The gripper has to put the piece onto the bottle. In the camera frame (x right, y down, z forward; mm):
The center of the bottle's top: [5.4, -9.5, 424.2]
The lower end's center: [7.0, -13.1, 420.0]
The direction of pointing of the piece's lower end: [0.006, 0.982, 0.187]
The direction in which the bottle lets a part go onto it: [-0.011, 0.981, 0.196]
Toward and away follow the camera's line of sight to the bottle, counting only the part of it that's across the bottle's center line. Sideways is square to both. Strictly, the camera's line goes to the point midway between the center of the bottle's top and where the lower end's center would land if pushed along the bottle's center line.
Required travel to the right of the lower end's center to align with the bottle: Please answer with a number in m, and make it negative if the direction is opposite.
-0.002

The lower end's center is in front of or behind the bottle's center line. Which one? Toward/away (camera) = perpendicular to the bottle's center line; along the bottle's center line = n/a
in front

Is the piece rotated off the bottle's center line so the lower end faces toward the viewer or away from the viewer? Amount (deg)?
1° toward

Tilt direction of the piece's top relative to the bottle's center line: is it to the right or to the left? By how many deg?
1° left
